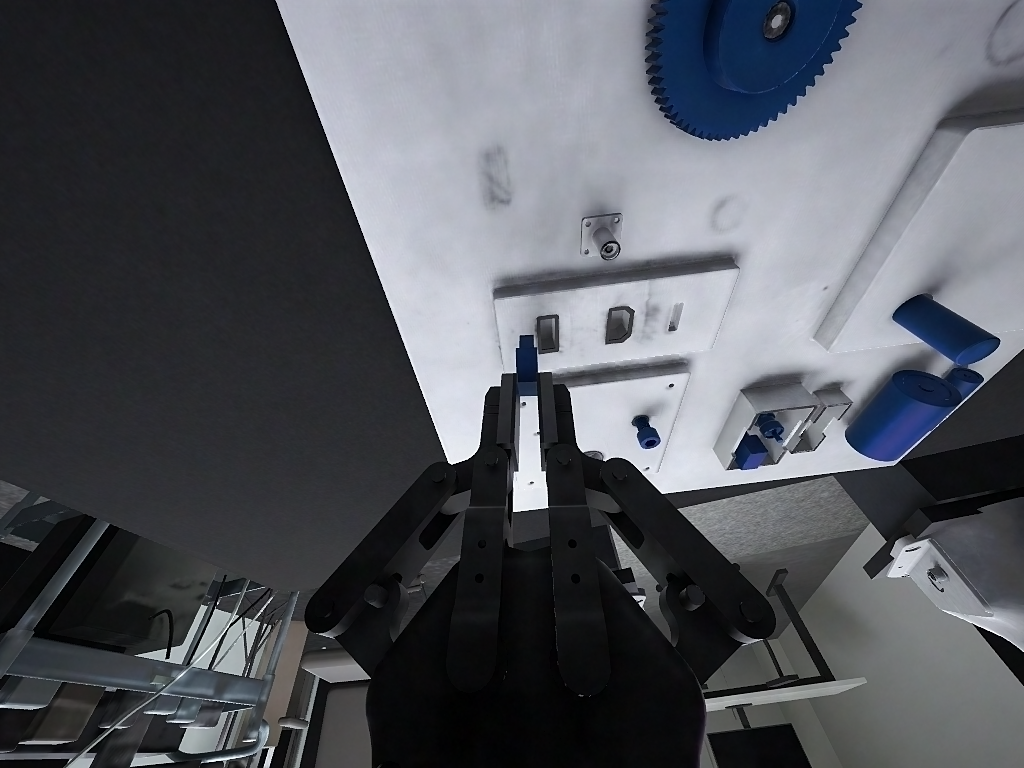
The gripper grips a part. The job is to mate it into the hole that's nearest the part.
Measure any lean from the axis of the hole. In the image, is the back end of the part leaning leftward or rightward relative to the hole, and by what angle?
Leftward, 7.0°
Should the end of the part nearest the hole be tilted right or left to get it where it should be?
left
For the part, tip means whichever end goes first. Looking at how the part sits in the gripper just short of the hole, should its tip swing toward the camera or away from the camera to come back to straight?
Its tip should swing 3.2° away from the camera.
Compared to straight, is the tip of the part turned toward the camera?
Yes
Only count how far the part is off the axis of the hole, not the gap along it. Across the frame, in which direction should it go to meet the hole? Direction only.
right
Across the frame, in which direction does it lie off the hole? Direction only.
left
